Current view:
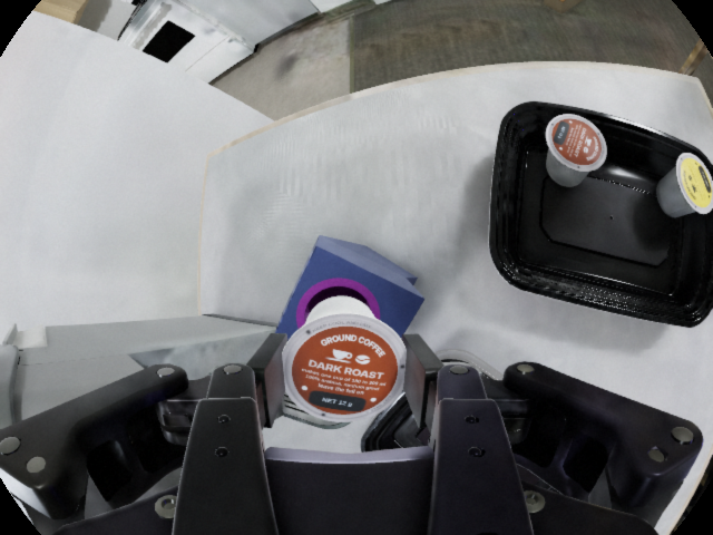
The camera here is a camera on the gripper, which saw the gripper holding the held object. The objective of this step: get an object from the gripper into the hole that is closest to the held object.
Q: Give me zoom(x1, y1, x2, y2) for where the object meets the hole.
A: zoom(240, 180, 450, 390)
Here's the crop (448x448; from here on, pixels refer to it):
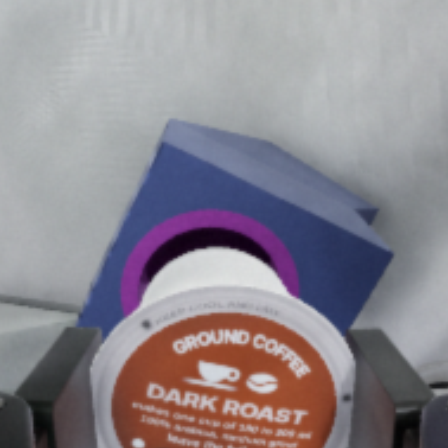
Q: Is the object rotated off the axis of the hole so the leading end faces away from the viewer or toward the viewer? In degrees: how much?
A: 3° away
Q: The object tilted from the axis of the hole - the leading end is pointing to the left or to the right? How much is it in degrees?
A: 0°
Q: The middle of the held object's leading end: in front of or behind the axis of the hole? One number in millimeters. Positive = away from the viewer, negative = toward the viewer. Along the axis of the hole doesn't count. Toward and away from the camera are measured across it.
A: -6.1
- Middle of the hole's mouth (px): (210, 295)
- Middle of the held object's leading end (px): (215, 317)
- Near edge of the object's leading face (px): (209, 246)
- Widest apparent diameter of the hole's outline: 144 px
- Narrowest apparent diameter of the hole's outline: 130 px
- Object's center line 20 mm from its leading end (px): (219, 353)
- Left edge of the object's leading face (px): (141, 323)
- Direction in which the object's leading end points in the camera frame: [-0.09, -0.19, 0.98]
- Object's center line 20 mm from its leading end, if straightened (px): (219, 357)
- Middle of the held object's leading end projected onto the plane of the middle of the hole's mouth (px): (212, 276)
